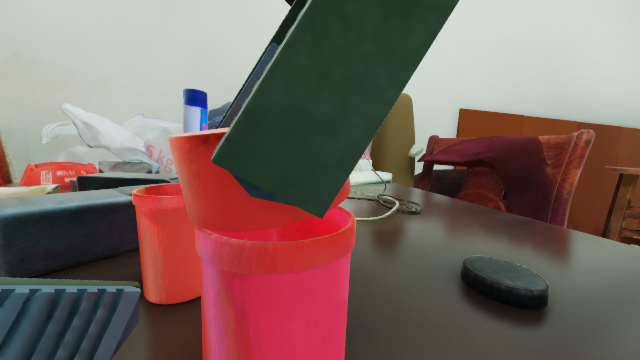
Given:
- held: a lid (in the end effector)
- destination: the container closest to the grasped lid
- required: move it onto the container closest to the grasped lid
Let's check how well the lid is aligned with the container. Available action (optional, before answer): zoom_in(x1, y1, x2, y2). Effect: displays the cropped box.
zoom_in(140, 40, 450, 350)
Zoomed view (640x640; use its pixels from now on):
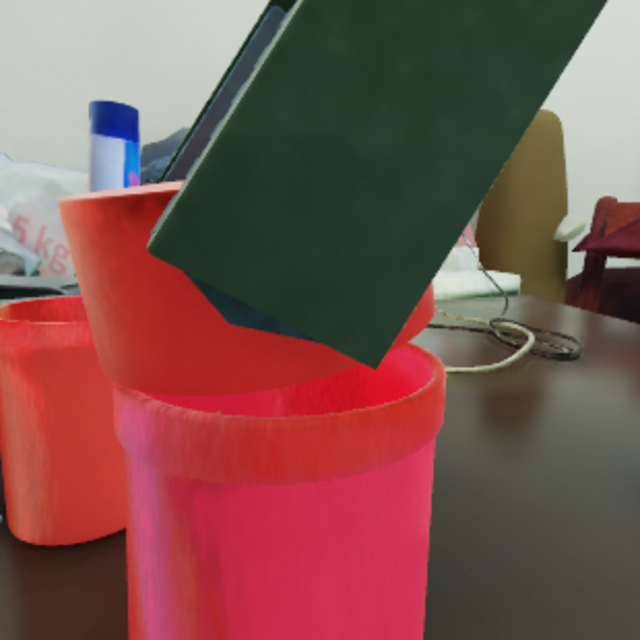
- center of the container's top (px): (289, 357)
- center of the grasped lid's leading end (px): (277, 316)
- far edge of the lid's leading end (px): (276, 278)
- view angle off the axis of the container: 74 deg
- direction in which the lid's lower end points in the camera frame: [0.10, 0.95, 0.28]
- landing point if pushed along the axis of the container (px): (276, 348)

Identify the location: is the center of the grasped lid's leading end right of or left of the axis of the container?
left

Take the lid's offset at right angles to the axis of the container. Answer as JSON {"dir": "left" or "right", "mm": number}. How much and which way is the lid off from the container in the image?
{"dir": "left", "mm": 2}

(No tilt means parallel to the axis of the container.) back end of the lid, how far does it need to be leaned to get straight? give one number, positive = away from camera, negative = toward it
+7°

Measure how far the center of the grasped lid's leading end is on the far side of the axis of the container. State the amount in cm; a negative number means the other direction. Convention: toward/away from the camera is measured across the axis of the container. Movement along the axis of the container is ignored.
0.5

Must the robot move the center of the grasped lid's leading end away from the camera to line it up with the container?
no

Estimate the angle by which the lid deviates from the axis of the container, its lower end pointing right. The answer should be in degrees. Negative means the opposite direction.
10
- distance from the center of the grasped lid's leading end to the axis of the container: 0.6 cm
